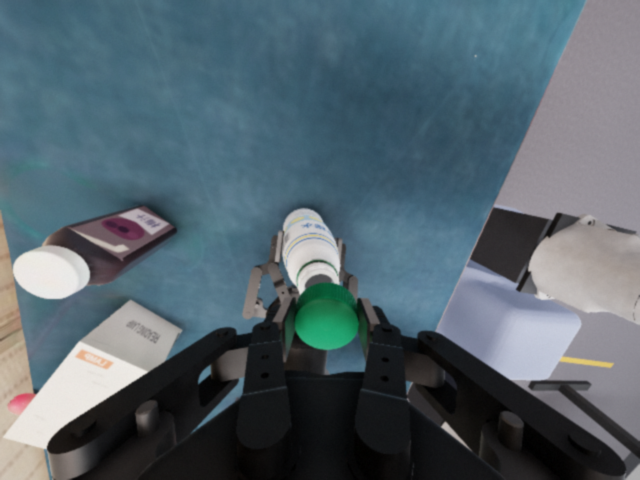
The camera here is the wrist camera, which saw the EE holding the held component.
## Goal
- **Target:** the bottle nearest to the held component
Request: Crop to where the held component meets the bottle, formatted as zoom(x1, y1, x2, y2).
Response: zoom(270, 230, 400, 360)
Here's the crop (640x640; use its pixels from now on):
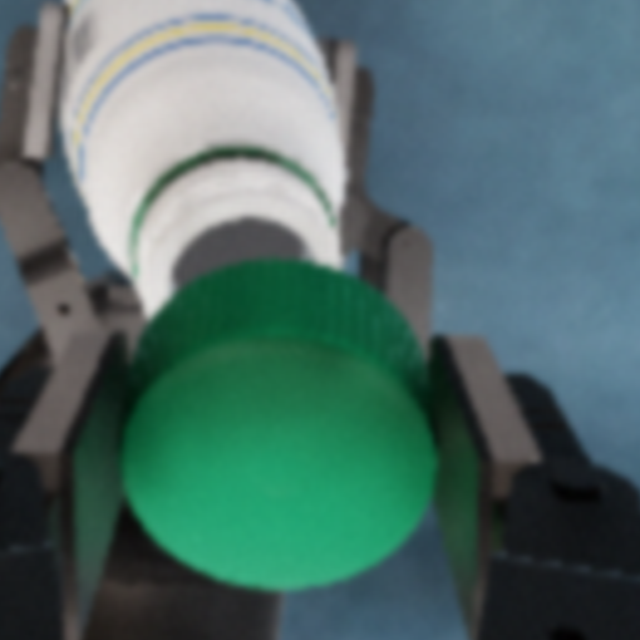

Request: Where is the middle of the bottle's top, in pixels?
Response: x=244, y=286

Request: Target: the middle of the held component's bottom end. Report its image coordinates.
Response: x=278, y=386

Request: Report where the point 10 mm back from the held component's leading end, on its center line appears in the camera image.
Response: x=278, y=434

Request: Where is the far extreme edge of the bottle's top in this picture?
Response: x=267, y=368

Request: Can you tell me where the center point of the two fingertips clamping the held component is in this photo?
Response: x=277, y=418

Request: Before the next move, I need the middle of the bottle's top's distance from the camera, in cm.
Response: 19.3 cm

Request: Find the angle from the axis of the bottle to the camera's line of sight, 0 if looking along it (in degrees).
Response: 32°

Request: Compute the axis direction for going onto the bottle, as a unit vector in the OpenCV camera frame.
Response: [-0.14, -0.32, 0.94]

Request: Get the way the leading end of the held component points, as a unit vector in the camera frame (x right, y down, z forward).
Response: [0.03, -0.35, 0.94]

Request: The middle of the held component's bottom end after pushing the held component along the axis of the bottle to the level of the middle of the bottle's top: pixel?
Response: x=244, y=265

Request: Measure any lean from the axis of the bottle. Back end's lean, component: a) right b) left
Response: b

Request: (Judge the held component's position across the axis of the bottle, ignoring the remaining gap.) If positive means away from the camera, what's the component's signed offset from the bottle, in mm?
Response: -4 mm

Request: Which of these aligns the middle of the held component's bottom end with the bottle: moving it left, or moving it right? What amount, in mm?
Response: left, 1 mm

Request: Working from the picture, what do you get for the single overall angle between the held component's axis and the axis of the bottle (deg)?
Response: 10°
